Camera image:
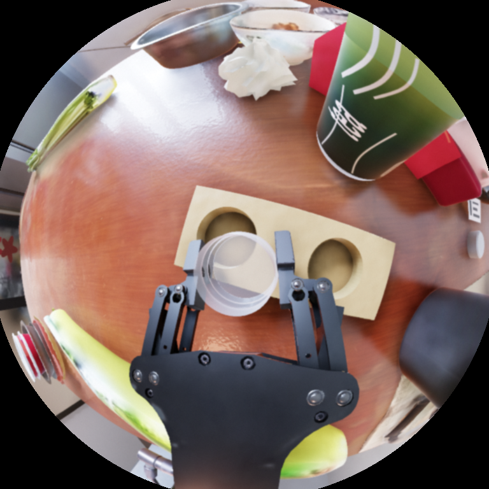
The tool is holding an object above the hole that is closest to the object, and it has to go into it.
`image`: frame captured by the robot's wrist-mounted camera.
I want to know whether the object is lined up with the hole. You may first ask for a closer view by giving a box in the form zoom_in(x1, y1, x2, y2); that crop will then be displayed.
zoom_in(110, 150, 330, 370)
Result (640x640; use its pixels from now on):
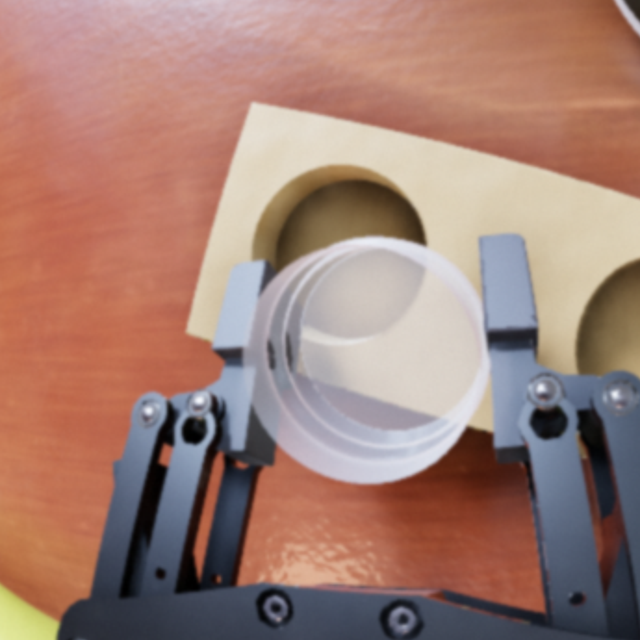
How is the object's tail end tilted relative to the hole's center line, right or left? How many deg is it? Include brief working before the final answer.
Leading end at (389, 341)
20 mm back along its center line: (362, 363)
If it were straight, that would be at (369, 354)
The difference has a component of 7.3 px left
At about 6.83 px/mm, that's 7.3 / 6.83 = 1.1 mm
Its tail end leans asin(1.1 / 20) = 3° that way, so its leading end points right
=> 3° left
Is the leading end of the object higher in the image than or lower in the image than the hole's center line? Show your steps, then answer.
Leading end at (389, 341), hole at (335, 253)
Gap along the axis ≈ 11.0 mm
Pushed straight in, it lands at (397, 336)
Its miss has a component of 82.8 px toward the bottom of the picture
Scale that way ≈ 4.88 px/mm
Offset = 82.8 / 4.88 = 17.0 mm
=> lower
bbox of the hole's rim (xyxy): [251, 164, 426, 344]
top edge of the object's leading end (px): (388, 245)
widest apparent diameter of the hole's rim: 181 px
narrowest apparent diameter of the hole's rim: 174 px
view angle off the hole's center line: 15°
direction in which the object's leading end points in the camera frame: [0.19, -0.03, 0.98]
